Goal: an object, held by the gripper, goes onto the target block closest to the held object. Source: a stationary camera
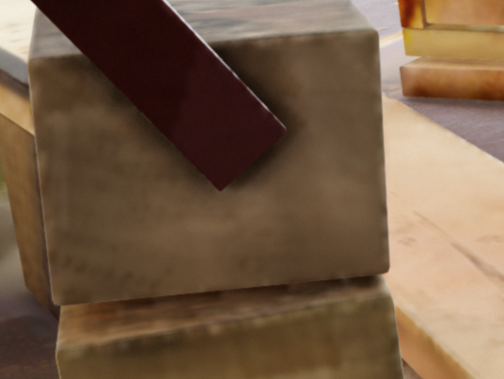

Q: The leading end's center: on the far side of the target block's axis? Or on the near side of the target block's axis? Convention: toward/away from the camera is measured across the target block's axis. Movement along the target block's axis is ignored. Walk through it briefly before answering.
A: Leading end at [212, 241], target block at [215, 267]
Gap along the axis ≈ 5.4 mm
Pushed straight on, it lands at [215, 259]
Its miss has a component of 7.7 px to the far side
Scale that way ≈ 1.2 px/mm
Offset = 7.7 / 1.2 = 6.4 mm
So: far side

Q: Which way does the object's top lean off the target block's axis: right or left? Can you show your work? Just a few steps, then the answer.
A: Leading end at [212, 241]
50 mm back along its center line: [198, 64]
If it were straight, that would be at [182, 66]
The difference has a component of 15.4 px right
At about 3.74 px/mm, that's 15.4 / 3.74 = 4.1 mm
Its top leans asin(4.1 / 50) = 5° that way, so its leading end points left
So: right

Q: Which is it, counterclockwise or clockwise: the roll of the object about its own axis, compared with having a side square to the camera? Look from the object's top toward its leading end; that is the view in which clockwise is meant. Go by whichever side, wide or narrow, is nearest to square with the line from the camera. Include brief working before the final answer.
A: Across its leading end, its midline runs from [56, 256] to [365, 226]
Square to the camera, that would run from [56, 254] to [366, 229]
So it's rolled about 3° counterclockwise
So: counterclockwise

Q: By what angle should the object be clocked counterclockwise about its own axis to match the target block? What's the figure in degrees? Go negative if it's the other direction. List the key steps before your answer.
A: Across its leading end, its midline runs from [56, 256] to [365, 226]
Matched to the target block, that would run from [56, 255] to [365, 227]
So it's rolled about 1° counterclockwise
So: -1

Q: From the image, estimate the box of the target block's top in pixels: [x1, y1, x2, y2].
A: [53, 197, 393, 352]

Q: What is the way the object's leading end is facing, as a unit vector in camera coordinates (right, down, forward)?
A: [0.06, 0.96, 0.28]
